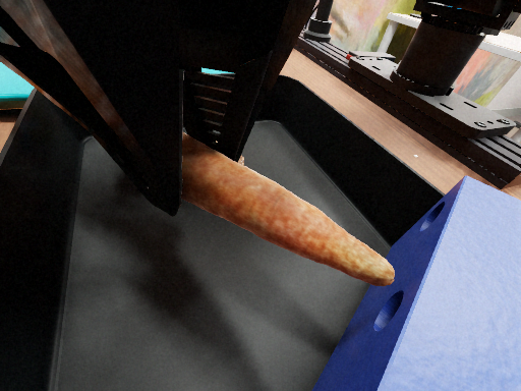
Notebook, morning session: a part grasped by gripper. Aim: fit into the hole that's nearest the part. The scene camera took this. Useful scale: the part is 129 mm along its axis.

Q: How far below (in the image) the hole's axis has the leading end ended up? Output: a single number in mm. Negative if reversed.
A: -7.9
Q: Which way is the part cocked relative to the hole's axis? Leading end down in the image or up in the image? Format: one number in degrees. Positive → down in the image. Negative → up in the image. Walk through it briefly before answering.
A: Leading end at [394, 280]
50 mm back along its center line: [251, 203]
If it were straight, that would be at [261, 187]
The difference has a component of 18.6 px down in the image
At about 2.75 px/mm, that's 18.6 / 2.75 = 6.8 mm
Its rear end leans asin(6.8 / 50) = 8° that way, so its leading end points up in the image
Answer: -8
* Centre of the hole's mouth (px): [388, 310]
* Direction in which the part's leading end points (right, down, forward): [0.82, 0.42, -0.38]
